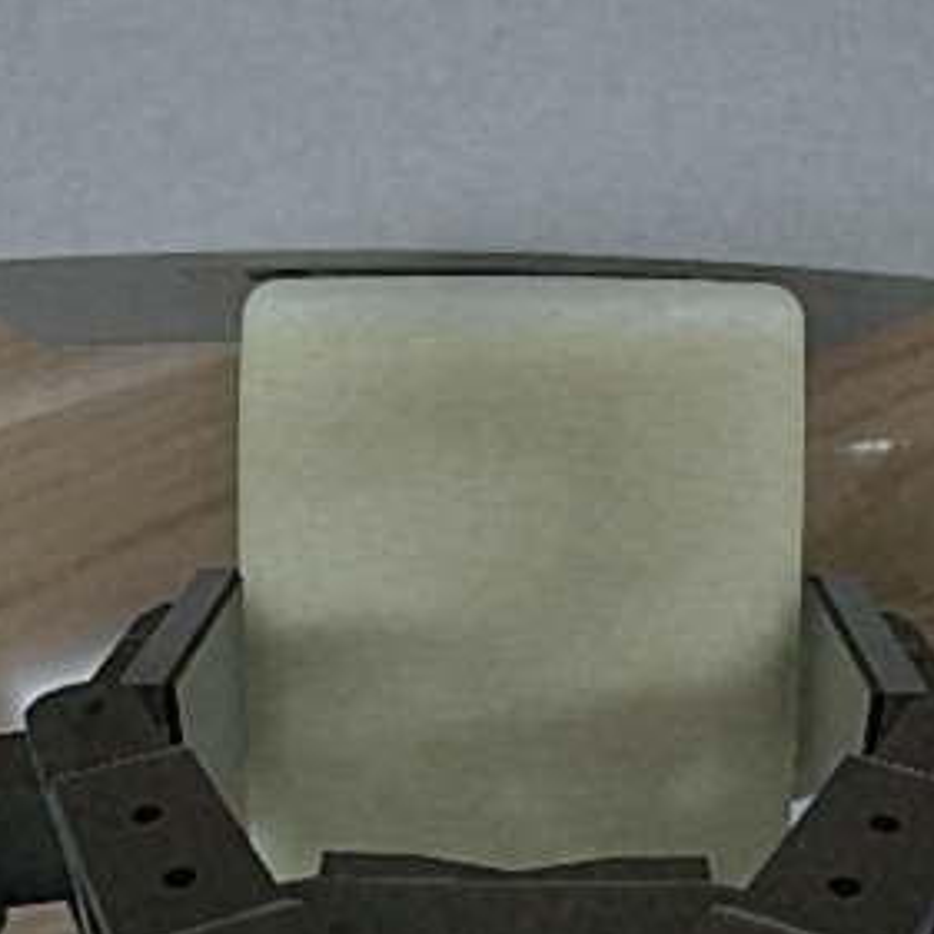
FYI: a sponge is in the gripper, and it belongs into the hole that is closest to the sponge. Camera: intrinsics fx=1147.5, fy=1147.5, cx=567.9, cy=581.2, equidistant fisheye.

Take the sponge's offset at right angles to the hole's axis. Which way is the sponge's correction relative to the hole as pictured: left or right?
Left
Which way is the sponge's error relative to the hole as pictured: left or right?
Right
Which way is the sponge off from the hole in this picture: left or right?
right
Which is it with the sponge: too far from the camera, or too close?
Too close to the camera, 7.8 mm.
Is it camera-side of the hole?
Yes.
